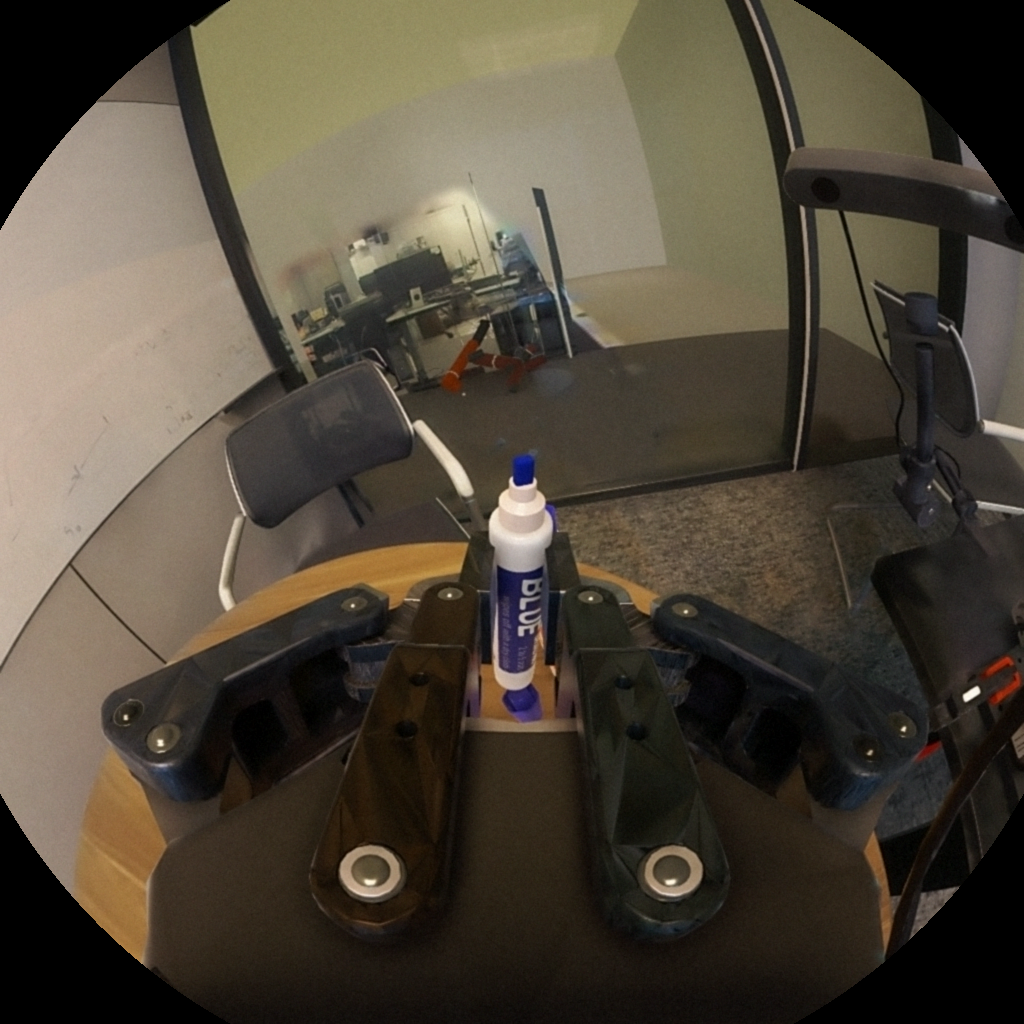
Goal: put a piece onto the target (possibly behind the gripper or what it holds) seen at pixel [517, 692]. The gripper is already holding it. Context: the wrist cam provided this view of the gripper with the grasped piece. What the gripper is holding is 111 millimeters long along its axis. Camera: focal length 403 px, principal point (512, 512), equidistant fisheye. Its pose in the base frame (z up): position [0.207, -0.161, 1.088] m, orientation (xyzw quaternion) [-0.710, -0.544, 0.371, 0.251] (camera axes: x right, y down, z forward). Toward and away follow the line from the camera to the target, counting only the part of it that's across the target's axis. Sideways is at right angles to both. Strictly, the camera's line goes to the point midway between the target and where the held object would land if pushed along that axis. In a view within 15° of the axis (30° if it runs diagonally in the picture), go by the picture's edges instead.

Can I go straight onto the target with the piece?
No. Swing the piece's back end 13° to the left and 9° away from the viewer, pivoting on its bottom. Move the piece 3.1 mm to the left and 7.1 mm away from the viewer. Then guide it straight on.
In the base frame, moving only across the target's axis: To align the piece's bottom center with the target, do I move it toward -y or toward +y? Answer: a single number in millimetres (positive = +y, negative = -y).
-5.1
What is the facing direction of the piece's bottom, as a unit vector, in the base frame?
[-0.09, -0.26, -0.96]
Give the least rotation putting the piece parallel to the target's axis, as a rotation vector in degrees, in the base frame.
[15, -5, 0]
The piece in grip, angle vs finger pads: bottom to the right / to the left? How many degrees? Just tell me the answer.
0°
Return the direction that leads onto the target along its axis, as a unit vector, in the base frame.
[0.00, 0.00, -1.00]
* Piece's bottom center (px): (514, 673)
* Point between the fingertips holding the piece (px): (519, 562)
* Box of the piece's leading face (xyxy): [494, 656, 533, 690]
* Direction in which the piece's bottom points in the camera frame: [-0.02, 0.75, 0.66]
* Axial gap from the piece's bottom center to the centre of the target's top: 29.9 mm
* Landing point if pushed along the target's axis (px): (528, 700)
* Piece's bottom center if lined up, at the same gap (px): (501, 665)
